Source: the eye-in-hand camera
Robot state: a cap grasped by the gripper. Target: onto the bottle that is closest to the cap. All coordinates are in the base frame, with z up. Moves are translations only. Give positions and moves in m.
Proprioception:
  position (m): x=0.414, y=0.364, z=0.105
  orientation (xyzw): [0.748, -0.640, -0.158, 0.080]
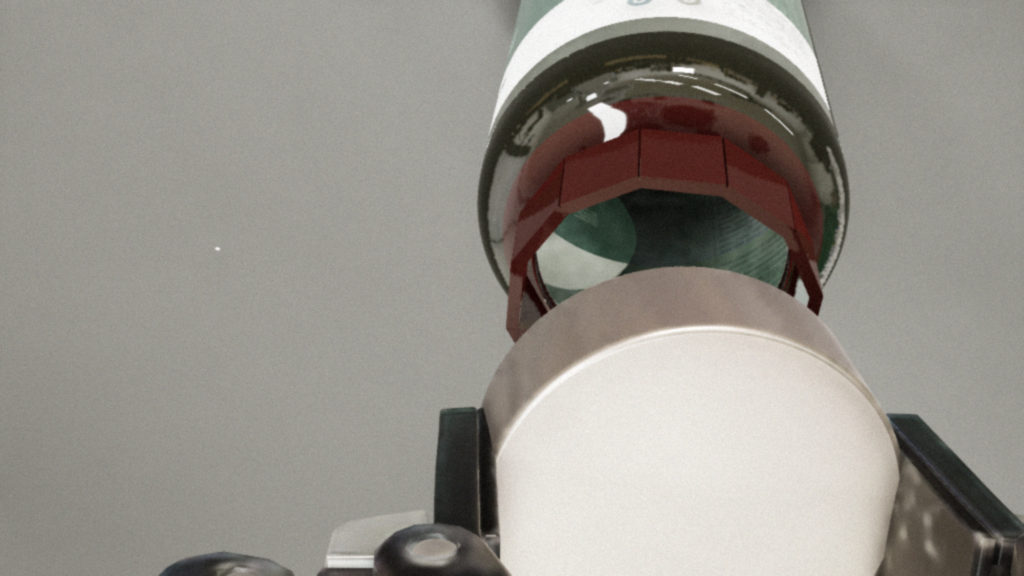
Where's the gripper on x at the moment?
0.414
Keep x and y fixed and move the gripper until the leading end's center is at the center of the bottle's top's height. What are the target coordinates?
x=0.414, y=0.364, z=0.083
